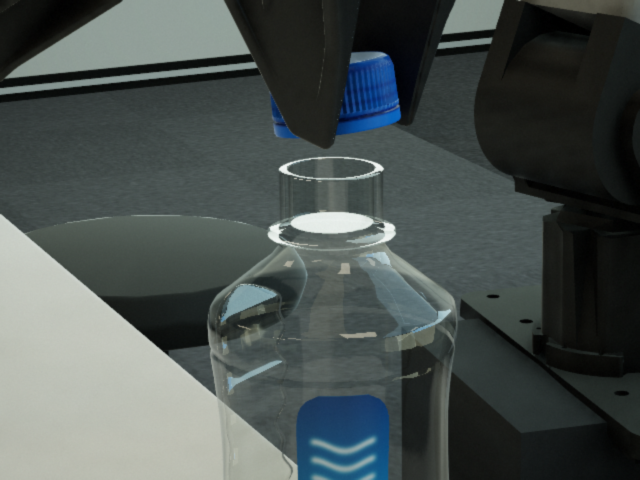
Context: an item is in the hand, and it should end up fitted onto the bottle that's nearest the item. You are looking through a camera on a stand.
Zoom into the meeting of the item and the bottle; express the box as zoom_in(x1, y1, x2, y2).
zoom_in(200, 70, 410, 280)
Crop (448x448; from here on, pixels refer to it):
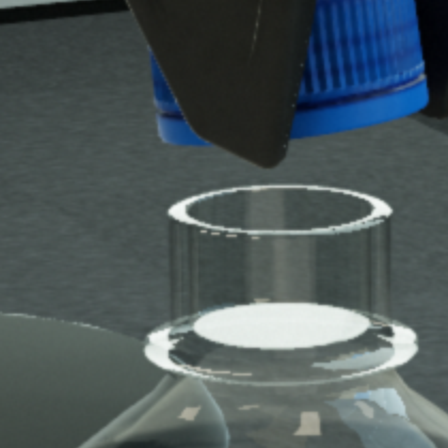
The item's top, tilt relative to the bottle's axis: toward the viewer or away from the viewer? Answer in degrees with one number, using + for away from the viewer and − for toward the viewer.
4
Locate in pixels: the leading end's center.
(294, 119)
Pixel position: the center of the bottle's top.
(279, 208)
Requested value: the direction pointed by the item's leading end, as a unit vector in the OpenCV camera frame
[0.13, 0.97, 0.19]
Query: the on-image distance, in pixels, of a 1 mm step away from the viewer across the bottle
2.0
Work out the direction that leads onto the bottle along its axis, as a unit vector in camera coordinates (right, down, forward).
[0.01, 0.96, 0.27]
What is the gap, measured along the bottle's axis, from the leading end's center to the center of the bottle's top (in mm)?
11.1 mm
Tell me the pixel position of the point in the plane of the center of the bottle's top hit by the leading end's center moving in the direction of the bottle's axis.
(295, 211)
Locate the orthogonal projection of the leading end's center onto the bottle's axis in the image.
(278, 117)
